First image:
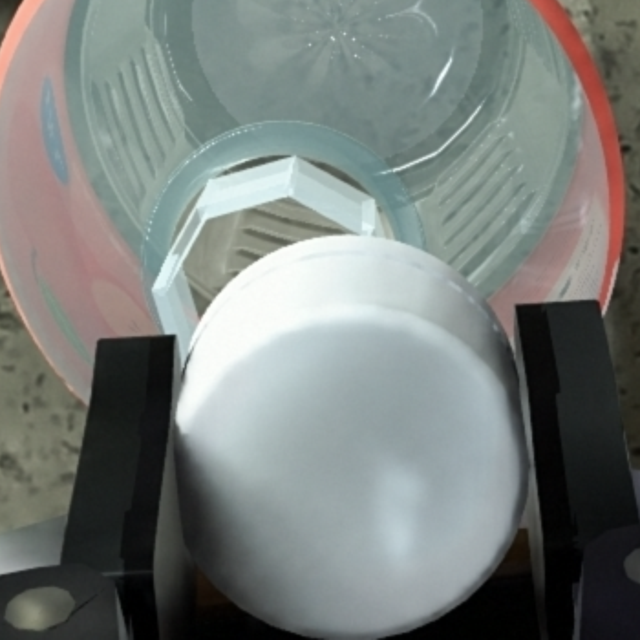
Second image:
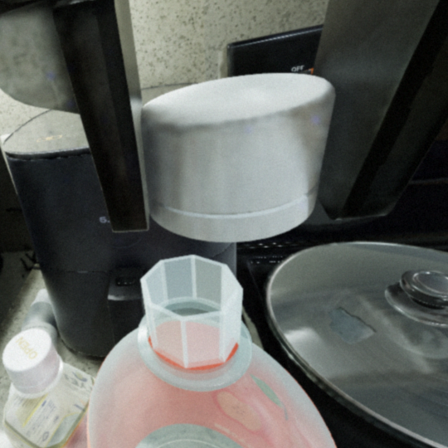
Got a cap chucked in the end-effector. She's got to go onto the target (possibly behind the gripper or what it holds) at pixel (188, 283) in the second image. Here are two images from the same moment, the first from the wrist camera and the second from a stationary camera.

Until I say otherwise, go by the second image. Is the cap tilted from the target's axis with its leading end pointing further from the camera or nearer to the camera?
Further

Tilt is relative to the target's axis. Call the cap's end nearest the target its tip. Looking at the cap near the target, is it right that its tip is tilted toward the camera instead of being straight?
No

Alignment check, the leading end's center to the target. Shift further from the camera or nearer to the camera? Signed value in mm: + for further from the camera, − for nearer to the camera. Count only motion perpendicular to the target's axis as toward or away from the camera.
2

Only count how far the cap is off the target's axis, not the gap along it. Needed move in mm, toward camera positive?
-2 mm
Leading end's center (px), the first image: (350, 396)
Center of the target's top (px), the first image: (276, 304)
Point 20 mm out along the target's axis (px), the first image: (267, 351)
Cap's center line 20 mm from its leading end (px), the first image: (344, 477)
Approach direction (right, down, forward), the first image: [0.01, -0.14, 0.99]
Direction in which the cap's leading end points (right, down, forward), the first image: [0.03, -0.21, 0.98]
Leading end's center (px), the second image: (223, 197)
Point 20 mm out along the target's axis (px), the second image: (184, 217)
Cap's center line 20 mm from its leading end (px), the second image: (223, 96)
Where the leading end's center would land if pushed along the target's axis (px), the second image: (221, 291)
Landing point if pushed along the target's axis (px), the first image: (352, 329)
